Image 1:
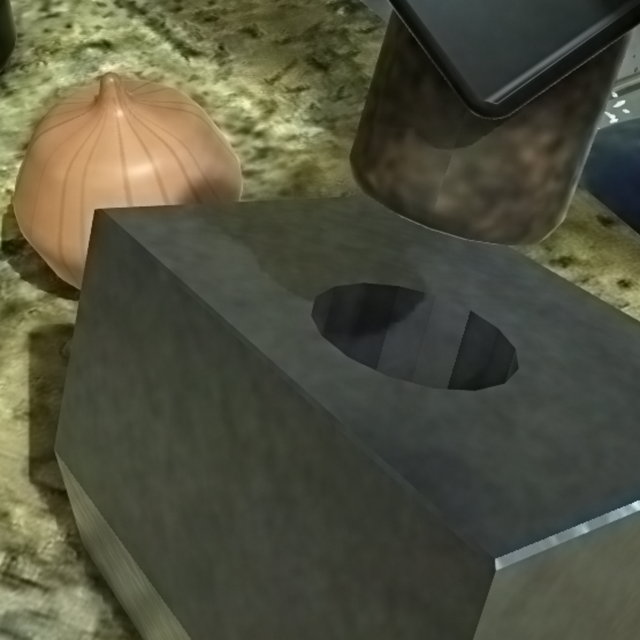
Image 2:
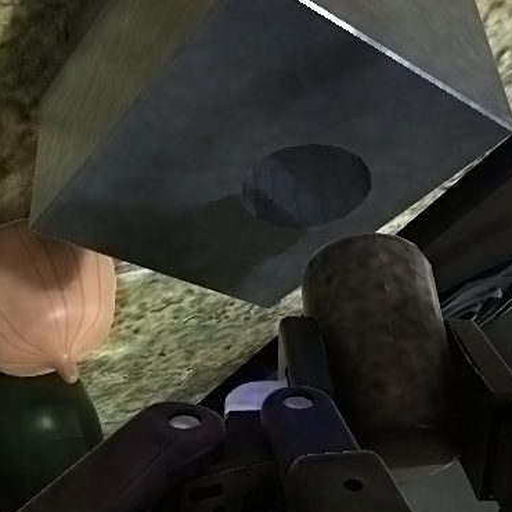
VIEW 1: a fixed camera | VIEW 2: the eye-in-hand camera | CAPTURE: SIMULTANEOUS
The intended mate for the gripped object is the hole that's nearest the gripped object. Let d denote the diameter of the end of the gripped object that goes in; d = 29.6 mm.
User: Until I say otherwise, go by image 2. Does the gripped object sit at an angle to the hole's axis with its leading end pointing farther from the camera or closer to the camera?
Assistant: Farther

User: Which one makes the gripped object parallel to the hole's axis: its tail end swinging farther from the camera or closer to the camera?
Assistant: Farther

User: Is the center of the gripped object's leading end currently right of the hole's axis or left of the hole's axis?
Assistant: Right

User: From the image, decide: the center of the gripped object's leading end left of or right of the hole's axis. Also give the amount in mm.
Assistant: 10.9 mm right
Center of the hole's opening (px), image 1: (415, 332)
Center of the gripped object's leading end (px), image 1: (447, 210)
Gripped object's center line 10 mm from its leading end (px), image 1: (469, 140)
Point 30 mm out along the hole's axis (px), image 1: (466, 146)
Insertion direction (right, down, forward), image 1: [-0.22, 0.93, 0.29]
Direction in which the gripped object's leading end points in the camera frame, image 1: [-0.26, 0.93, 0.27]
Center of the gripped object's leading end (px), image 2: (363, 265)
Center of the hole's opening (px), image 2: (305, 188)
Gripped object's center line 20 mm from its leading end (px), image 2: (374, 340)
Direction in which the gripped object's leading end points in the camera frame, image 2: [-0.04, -0.82, 0.57]
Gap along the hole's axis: 23.5 mm
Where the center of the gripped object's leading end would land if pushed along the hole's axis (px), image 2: (350, 185)
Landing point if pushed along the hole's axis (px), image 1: (404, 363)

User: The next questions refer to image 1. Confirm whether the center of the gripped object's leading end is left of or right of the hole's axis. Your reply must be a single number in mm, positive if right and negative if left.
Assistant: -0.2
